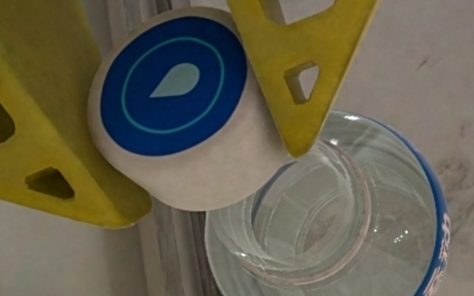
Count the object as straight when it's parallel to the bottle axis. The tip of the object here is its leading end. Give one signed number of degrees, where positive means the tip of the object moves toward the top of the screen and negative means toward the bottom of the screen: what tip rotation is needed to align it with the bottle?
11

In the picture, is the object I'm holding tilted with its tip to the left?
No

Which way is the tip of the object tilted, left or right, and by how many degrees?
Right, 6 degrees

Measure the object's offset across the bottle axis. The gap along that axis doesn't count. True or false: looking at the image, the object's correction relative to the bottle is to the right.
True

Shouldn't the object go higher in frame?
No
